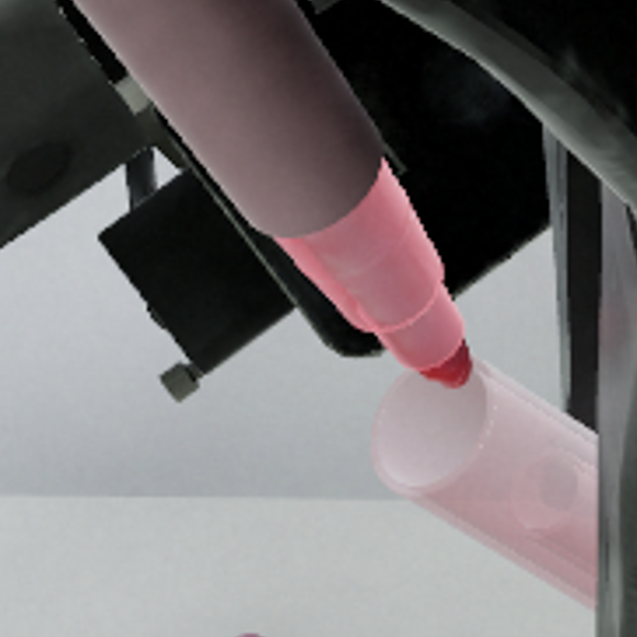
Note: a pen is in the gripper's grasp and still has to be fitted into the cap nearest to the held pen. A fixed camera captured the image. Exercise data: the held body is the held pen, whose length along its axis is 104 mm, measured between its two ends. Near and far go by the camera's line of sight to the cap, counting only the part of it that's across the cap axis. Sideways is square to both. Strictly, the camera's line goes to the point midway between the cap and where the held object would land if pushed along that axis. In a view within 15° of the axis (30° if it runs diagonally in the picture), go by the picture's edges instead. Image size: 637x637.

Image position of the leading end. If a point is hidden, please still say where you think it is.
[461, 379]
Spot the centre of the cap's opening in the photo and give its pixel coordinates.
[431, 421]
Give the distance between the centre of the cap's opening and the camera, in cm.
20.1 cm
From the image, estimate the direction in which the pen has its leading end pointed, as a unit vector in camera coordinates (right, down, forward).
[0.37, 0.51, 0.78]
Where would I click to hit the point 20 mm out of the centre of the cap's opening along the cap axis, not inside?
[266, 318]
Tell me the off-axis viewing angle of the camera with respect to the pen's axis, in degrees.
43.0
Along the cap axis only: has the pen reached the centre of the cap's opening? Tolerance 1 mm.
Yes
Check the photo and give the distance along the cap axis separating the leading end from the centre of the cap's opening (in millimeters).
0.8
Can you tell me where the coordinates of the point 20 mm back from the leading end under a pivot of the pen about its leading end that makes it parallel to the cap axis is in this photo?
[297, 272]
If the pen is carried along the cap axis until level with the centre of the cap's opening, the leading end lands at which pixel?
[467, 383]
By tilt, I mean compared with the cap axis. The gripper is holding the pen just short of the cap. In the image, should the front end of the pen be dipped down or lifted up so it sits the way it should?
up
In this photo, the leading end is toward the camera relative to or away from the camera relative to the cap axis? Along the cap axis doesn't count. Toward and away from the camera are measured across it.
Toward
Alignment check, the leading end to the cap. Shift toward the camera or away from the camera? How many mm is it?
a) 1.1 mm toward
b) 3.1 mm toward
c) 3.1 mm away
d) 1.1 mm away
d
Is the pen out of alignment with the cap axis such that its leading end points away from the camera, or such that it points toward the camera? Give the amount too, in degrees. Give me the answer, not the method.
4.5° away
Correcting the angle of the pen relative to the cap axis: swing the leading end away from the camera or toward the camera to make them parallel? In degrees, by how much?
4.5° toward
